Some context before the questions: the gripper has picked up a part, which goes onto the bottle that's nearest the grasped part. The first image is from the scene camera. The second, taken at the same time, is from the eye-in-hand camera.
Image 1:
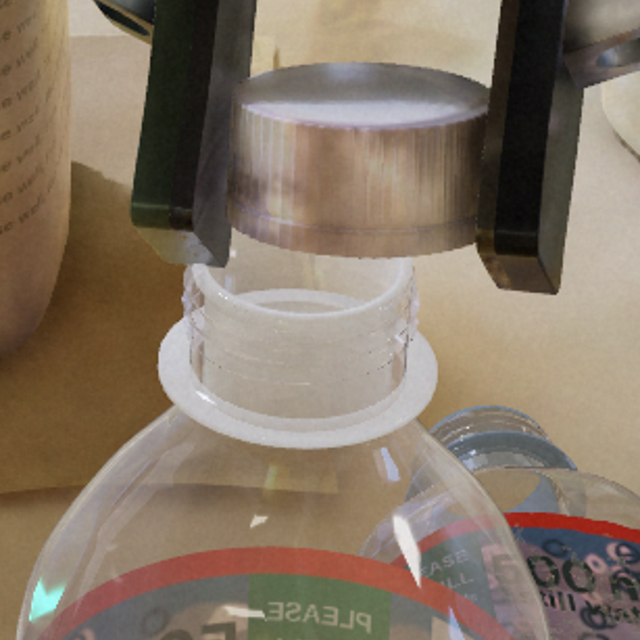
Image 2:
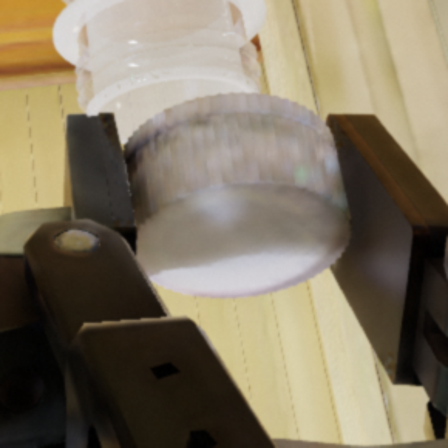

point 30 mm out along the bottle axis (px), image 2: (205, 321)
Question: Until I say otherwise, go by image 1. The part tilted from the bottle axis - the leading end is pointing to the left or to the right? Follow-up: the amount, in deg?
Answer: right, 1°
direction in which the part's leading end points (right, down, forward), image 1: [-0.02, 0.95, 0.30]
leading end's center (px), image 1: (361, 220)
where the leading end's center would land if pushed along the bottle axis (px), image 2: (217, 112)
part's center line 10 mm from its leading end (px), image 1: (364, 133)
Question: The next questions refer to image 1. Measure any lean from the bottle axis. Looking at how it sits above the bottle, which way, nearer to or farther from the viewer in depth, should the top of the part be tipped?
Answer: Toward the viewer
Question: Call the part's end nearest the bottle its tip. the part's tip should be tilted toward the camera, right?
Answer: no
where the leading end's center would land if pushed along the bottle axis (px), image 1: (359, 273)
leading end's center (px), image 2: (225, 156)
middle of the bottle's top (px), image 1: (302, 261)
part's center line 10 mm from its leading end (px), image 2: (235, 216)
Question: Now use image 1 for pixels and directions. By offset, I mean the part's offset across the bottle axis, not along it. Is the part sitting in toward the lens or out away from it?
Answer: in
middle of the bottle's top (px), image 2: (172, 112)
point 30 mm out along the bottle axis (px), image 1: (312, 27)
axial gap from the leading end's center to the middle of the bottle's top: 7 mm
